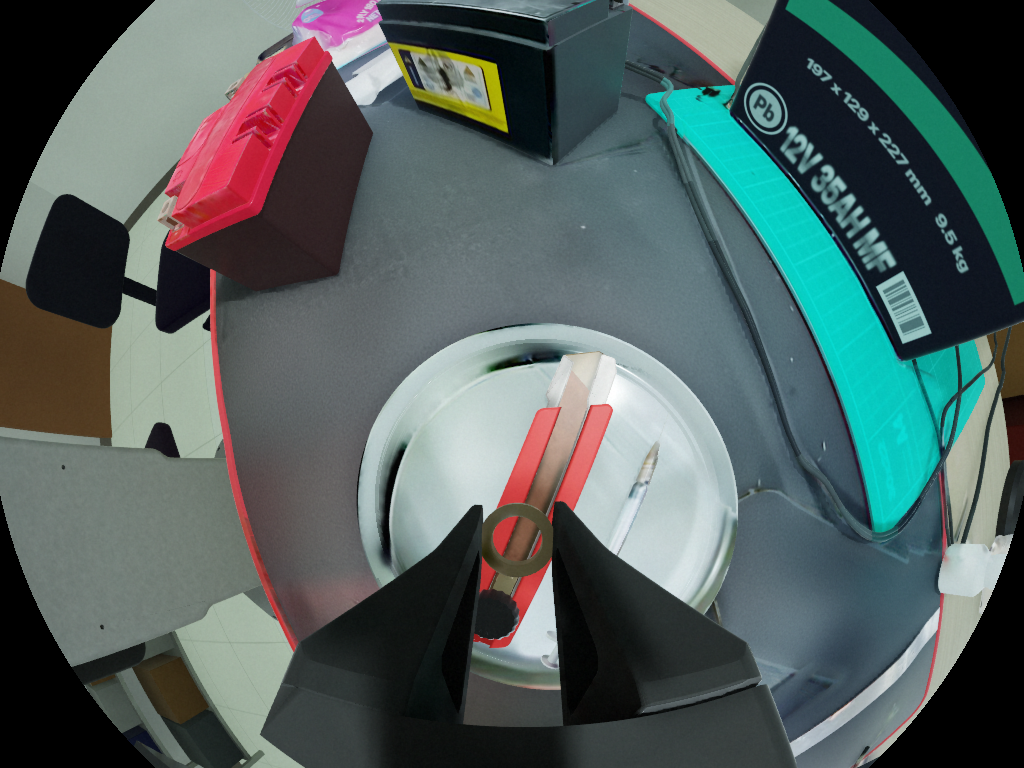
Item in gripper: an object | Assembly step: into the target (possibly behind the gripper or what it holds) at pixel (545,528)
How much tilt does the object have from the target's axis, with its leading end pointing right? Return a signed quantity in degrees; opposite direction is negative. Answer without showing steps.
-4

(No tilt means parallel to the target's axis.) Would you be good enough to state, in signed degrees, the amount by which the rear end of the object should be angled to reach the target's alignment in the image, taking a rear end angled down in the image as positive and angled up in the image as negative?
+7°

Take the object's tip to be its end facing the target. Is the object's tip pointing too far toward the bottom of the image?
Yes

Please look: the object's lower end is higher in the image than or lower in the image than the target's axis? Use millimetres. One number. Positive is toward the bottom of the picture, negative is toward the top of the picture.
-0.8

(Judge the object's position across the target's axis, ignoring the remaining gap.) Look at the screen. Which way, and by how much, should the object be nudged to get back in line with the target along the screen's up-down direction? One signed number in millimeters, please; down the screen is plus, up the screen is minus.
+0.8 mm
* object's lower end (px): (517, 537)
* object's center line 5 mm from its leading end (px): (517, 540)
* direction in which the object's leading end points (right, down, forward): [0.04, 0.27, 0.96]
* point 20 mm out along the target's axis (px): (543, 542)

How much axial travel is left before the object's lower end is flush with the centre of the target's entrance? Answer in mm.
Hard to tell from nearly end-on: probably 14 to 29 mm. A look from the side would help.
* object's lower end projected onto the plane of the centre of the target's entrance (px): (522, 525)
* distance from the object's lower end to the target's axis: 8.7 mm
